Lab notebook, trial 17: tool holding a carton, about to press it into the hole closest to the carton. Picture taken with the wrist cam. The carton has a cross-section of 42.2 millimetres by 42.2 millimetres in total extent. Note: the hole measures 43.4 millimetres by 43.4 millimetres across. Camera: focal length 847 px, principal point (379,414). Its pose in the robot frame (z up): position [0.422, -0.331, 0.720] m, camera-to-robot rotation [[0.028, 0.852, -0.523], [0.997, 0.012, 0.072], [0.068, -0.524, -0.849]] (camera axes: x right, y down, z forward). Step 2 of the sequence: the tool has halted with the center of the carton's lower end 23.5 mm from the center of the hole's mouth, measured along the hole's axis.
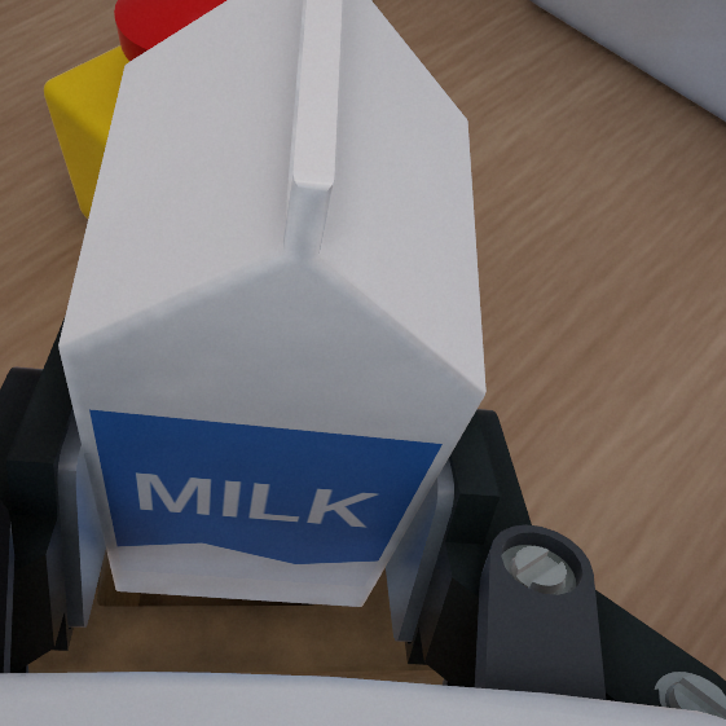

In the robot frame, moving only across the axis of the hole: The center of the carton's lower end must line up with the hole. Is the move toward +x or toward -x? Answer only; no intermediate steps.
-x
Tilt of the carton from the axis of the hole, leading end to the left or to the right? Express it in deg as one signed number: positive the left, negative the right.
6.4
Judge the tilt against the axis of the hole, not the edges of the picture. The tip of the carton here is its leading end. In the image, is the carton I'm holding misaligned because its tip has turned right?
No
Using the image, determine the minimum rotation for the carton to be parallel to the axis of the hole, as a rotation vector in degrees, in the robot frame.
[7, -2, 0]
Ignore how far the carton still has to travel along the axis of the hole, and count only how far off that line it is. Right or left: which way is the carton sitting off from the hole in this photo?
right
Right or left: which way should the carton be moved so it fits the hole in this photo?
left
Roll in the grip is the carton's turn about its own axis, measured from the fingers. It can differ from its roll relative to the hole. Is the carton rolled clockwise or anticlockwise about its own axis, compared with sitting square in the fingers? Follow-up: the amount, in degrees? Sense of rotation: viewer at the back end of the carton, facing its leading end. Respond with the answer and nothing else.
Clockwise, 0.8 deg
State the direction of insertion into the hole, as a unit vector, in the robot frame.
[0.00, 0.00, -1.00]
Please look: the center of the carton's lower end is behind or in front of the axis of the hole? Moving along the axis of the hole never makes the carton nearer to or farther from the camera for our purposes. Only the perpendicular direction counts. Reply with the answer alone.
In front
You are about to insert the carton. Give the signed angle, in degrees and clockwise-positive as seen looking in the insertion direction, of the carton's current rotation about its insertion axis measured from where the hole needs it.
+1.7°
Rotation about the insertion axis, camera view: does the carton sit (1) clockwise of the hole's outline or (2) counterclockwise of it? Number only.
1
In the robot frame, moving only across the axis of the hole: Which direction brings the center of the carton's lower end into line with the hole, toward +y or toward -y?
-y
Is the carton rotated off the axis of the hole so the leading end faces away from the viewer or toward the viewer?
Away
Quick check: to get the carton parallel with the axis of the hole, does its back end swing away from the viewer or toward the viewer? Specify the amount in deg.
Away, 3.3 deg
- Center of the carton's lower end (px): (252,488)
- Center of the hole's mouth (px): (216,505)
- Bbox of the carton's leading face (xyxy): [114, 379, 366, 608]
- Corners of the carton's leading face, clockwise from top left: (150,379), (366,401), (363,608), (114,592)
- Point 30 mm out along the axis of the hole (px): (200,433)
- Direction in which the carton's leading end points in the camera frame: [-0.19, 0.49, 0.85]
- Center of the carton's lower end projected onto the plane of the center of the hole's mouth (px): (258,540)
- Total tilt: 7.2 deg
